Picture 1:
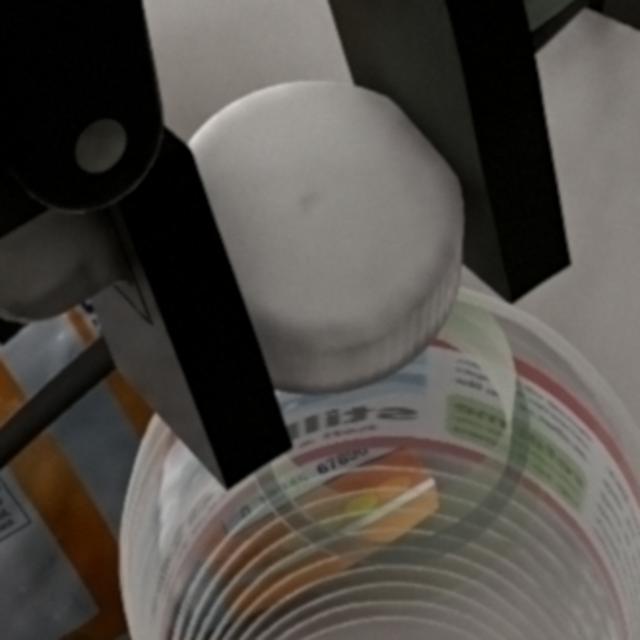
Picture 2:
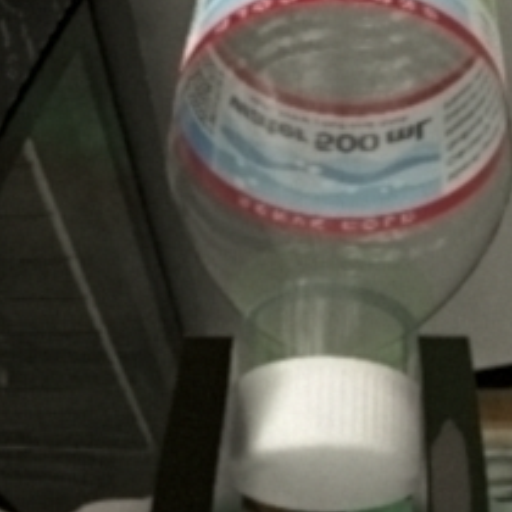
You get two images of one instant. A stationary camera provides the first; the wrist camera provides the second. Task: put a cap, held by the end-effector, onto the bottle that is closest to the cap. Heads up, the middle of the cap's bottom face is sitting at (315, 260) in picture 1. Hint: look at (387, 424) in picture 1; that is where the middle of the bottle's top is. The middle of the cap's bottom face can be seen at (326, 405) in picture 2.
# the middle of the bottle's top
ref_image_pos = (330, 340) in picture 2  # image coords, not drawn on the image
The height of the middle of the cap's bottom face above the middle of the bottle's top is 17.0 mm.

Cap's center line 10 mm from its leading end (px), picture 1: (313, 209)
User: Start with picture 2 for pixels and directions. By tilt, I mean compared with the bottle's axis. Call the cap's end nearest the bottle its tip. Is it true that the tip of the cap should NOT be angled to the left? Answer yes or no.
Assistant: yes
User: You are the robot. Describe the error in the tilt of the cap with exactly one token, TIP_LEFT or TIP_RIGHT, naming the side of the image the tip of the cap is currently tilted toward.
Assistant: TIP_LEFT
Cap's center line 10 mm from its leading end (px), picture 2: (325, 473)
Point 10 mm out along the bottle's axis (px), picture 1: (386, 383)
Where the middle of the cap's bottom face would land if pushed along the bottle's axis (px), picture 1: (322, 337)
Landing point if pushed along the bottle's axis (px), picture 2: (331, 300)
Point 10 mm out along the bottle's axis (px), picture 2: (327, 397)
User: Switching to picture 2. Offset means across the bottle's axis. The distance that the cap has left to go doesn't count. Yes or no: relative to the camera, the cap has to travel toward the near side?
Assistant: No
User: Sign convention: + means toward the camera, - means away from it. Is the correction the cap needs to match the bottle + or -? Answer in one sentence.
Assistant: The correction is -.
